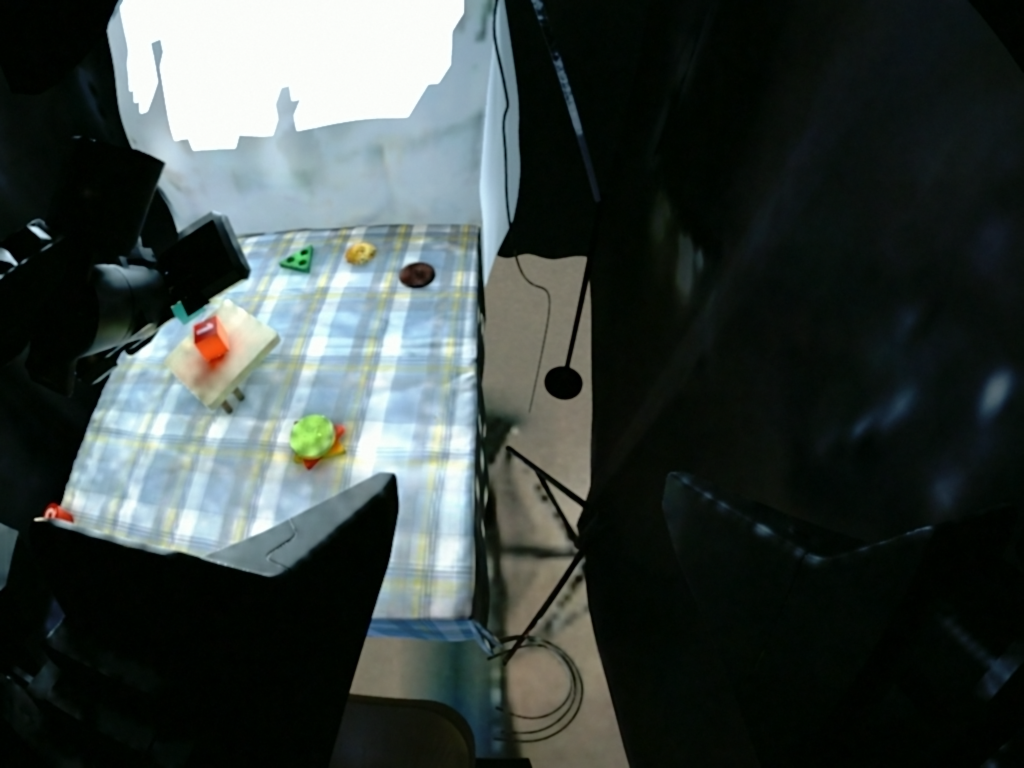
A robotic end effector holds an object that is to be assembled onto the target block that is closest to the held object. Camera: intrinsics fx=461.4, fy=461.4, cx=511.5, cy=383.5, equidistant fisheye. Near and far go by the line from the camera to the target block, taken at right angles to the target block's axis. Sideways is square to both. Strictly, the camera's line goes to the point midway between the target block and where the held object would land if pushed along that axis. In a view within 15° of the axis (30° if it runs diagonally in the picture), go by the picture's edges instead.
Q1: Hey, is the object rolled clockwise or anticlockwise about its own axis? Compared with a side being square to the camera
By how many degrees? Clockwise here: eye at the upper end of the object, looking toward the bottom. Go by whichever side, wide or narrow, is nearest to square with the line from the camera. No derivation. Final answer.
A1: clockwise, 22°

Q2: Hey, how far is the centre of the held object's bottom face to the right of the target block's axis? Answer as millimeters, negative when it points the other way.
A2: 1.9

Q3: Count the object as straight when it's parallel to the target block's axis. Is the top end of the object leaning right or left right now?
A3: Left

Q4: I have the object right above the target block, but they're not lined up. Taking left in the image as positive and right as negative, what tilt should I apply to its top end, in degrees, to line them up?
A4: -9°

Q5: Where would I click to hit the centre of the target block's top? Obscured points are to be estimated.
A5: (204, 329)

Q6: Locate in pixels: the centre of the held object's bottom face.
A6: (194, 308)

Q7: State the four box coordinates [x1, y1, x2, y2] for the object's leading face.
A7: [182, 292, 206, 325]

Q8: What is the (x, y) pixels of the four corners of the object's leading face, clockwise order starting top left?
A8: (182, 307), (204, 292), (206, 310), (184, 325)

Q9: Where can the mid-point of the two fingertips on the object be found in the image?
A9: (183, 297)

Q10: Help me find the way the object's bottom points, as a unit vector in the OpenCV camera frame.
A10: [0.09, 0.48, 0.87]

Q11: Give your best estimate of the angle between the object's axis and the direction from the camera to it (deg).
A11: 57°

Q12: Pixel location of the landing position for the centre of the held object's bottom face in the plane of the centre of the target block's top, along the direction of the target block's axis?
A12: (205, 326)

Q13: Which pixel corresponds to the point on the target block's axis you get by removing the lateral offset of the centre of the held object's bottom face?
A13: (193, 311)
